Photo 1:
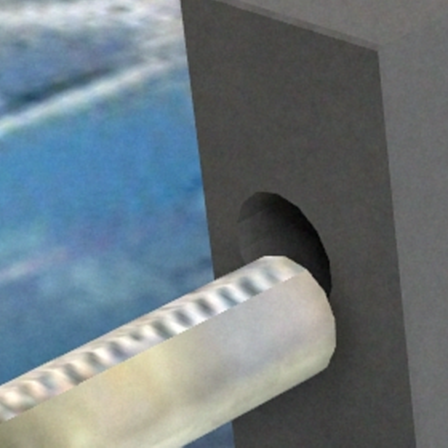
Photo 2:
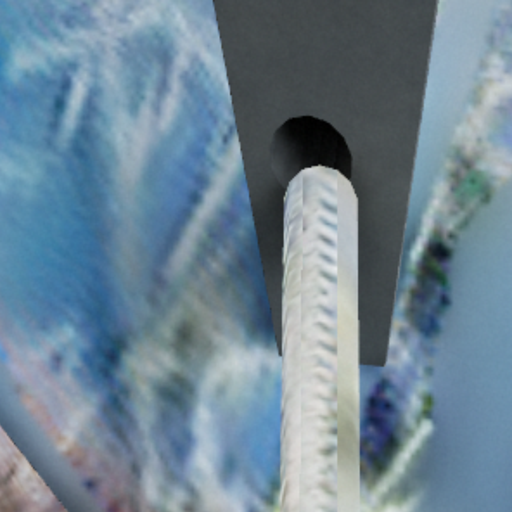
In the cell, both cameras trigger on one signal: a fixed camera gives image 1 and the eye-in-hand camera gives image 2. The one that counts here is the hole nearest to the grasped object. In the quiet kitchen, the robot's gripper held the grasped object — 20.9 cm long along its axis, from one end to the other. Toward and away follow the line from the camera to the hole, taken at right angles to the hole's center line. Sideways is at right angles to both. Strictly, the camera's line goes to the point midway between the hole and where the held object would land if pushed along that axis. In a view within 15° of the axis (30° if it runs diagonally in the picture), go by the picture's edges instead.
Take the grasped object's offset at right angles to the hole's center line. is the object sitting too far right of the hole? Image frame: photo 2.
yes
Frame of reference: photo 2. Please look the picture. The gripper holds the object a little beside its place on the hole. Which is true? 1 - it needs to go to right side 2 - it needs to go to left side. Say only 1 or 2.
2
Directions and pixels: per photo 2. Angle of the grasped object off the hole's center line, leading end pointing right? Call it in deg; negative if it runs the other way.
-6
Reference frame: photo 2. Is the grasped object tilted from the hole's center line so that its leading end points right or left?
left
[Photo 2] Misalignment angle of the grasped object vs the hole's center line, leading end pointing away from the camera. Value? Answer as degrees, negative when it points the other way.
7
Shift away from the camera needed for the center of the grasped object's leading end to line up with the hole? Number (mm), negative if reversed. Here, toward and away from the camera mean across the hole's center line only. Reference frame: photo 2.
-7.5
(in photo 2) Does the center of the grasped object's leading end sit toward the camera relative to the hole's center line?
no
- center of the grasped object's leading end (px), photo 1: (288, 316)
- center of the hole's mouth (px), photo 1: (283, 255)
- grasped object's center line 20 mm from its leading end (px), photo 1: (194, 364)
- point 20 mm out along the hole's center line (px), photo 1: (178, 310)
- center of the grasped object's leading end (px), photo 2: (320, 206)
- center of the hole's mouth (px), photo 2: (311, 162)
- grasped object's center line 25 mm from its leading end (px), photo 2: (320, 296)
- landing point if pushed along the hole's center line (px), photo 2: (321, 197)
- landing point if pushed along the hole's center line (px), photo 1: (300, 309)
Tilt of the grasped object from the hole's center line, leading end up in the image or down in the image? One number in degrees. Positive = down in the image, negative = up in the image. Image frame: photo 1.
1
